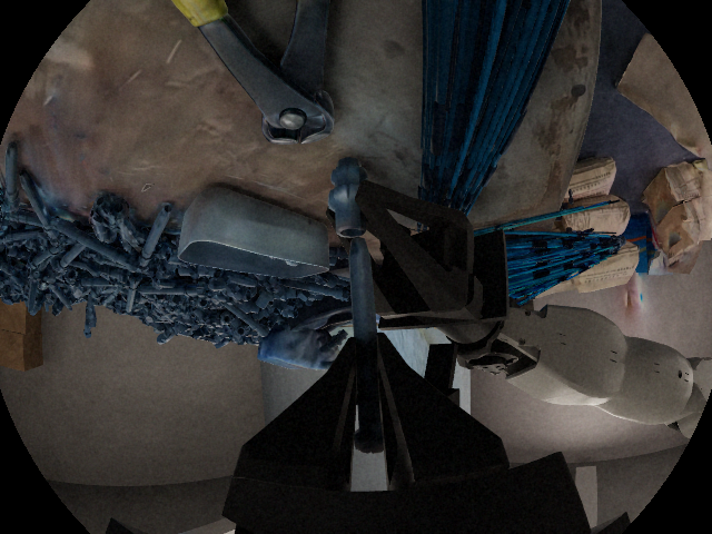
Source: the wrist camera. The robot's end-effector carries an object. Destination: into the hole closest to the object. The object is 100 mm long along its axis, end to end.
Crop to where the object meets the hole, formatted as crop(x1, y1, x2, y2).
crop(310, 190, 430, 310)
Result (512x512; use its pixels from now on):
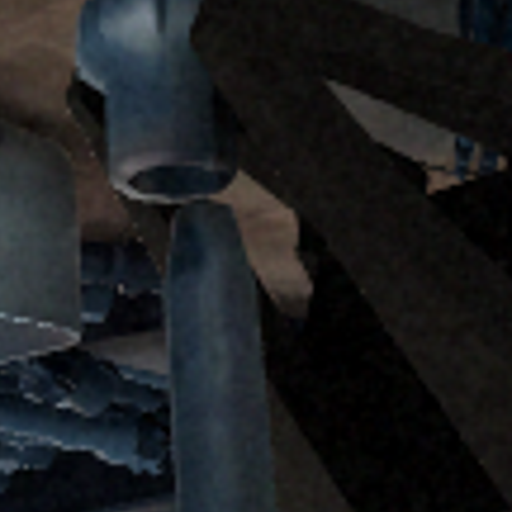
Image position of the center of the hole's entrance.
[173, 180]
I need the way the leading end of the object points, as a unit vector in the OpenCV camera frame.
[-0.07, -0.97, 0.25]
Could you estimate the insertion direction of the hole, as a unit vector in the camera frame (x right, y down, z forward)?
[-0.05, -0.97, 0.23]
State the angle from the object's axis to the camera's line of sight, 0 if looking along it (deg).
70
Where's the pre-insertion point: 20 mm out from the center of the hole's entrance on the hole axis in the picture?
[180, 347]
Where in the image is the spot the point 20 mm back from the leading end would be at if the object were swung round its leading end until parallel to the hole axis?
[211, 385]
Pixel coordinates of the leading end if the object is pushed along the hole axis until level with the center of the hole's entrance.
[201, 171]
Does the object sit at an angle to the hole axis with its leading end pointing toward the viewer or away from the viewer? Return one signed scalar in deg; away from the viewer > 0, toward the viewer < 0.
+1
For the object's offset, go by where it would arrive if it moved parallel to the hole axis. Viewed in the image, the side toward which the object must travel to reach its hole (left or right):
Left
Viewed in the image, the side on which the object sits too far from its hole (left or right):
Right
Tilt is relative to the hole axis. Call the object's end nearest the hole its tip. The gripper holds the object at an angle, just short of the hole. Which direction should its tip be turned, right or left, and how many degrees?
Right, 2 degrees
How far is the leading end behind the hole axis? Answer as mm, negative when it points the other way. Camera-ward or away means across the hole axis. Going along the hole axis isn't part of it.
-2.6
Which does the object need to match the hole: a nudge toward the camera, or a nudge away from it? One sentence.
It needs a nudge away from the camera.
